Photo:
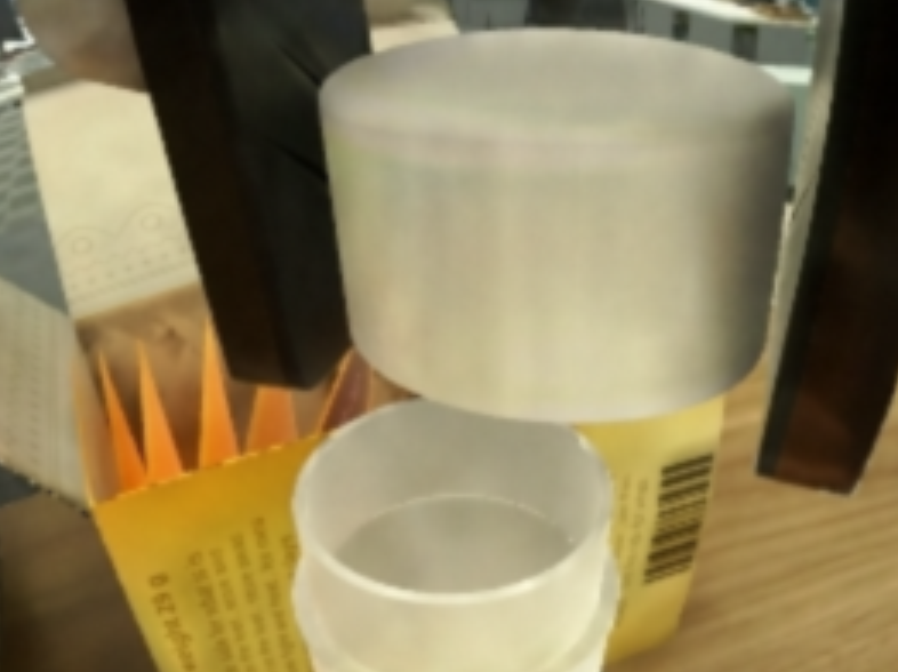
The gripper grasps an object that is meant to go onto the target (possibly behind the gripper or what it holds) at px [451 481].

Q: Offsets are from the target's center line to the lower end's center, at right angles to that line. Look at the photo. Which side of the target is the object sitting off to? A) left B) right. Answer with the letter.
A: B
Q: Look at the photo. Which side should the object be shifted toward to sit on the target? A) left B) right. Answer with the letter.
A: A
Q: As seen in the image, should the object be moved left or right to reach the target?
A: Left
